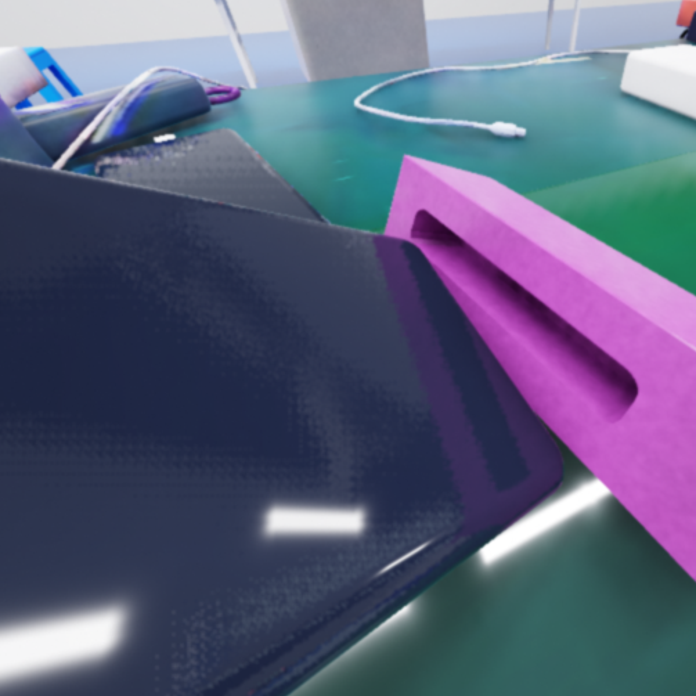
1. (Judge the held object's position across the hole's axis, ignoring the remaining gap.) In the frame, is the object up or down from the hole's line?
It's down from the line in the frame.
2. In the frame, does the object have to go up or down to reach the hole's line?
It has to go up in the frame.
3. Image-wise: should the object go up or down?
Up
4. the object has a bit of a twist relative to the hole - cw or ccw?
cw
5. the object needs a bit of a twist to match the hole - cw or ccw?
ccw
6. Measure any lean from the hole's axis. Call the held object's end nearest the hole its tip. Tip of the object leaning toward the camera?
No
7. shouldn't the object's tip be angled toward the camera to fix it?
yes
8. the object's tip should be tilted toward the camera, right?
yes
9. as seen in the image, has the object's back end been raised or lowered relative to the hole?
it's been raised.
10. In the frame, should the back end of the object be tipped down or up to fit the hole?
down
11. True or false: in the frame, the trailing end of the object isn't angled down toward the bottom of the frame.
True
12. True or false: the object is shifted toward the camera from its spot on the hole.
False
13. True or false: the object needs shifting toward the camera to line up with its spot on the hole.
True
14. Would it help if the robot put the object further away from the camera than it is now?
No
